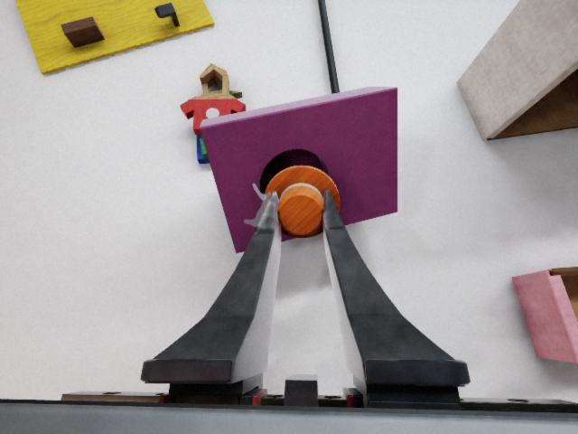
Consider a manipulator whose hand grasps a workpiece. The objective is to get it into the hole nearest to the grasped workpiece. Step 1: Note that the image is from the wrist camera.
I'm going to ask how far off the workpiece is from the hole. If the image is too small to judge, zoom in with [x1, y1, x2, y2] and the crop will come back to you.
[250, 90, 420, 260]
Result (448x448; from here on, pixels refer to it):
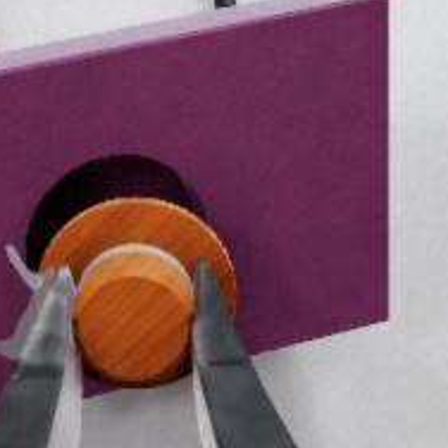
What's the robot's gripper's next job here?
Swing the workpiece's tail end 15.7 degrees right, pivoting on its leading end. Shift the workpiece 4.4 mm up in the image. Then slide it straight in.
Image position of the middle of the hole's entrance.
(119, 249)
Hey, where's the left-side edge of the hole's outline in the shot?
(25, 256)
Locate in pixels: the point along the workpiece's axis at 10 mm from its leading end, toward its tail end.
(134, 314)
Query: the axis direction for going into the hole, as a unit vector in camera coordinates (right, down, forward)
[-0.21, -0.41, 0.89]
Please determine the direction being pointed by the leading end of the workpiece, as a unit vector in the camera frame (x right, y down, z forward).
[0.06, -0.40, 0.92]
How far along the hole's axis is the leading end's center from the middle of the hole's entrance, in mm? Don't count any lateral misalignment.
12.7 mm
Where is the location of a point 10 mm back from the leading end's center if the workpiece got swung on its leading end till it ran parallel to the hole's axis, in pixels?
(150, 315)
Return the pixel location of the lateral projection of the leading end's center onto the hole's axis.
(136, 271)
